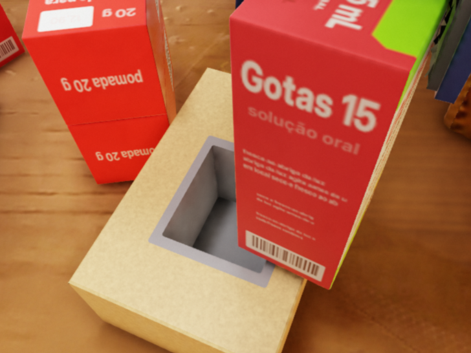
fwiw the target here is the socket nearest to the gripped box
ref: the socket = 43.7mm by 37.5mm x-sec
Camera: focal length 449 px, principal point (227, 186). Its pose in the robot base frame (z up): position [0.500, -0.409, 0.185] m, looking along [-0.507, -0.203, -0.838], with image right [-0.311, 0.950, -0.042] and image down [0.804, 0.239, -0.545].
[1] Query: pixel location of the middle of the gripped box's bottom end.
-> (306, 222)
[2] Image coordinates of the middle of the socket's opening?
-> (234, 203)
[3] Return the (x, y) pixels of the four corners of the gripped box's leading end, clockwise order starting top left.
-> (286, 165), (371, 199), (329, 291), (237, 246)
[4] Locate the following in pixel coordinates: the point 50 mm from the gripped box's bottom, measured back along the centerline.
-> (326, 122)
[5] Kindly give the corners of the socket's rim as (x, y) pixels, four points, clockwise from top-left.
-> (212, 144), (302, 173), (260, 273), (161, 235)
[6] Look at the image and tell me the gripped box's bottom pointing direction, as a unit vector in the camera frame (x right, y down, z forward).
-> [0.04, 0.58, 0.81]
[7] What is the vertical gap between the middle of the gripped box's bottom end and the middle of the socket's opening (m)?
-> 0.002 m
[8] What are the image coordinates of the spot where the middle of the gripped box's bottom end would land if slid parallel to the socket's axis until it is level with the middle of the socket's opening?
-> (305, 225)
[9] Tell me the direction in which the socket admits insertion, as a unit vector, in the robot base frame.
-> [0.00, 0.00, -1.00]
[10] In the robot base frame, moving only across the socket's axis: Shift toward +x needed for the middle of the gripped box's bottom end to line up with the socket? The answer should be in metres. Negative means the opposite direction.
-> -0.002
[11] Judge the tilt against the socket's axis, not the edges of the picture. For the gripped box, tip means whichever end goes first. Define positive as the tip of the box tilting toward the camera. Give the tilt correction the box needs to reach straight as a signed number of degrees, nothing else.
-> -2.6
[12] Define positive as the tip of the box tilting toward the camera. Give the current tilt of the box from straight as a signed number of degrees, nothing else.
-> 2.6
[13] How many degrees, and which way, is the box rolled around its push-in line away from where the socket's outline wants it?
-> 5.9° clockwise.
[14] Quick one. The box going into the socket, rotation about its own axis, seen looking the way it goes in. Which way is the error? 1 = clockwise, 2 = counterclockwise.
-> 1
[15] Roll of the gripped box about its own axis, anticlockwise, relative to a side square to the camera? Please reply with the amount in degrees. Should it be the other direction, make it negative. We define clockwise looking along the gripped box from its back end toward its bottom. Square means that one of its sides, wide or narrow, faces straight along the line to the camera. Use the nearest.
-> -14.1
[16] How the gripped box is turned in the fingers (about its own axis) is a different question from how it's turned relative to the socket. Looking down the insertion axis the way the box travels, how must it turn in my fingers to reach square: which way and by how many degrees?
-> Counterclockwise, 6.3 degrees
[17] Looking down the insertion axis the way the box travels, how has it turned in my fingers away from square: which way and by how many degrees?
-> Clockwise, 6.3 degrees
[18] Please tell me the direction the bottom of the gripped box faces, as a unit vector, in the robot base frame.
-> [0.04, 0.01, -1.00]
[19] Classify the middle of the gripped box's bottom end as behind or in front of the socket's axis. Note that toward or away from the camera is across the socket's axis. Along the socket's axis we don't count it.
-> in front
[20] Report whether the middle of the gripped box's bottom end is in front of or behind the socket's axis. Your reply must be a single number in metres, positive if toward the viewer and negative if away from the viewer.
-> 0.007
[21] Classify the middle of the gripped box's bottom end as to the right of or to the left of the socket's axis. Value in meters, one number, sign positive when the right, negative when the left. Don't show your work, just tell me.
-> 0.026
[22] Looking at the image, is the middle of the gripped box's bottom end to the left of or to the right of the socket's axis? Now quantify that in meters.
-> right, 0.026 m
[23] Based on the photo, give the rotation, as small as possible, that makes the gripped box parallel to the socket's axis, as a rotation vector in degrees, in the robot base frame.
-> [-1, 3, 0]
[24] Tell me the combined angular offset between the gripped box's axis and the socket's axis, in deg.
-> 2.6 degrees
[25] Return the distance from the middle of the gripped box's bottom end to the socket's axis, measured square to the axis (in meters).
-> 0.027 m
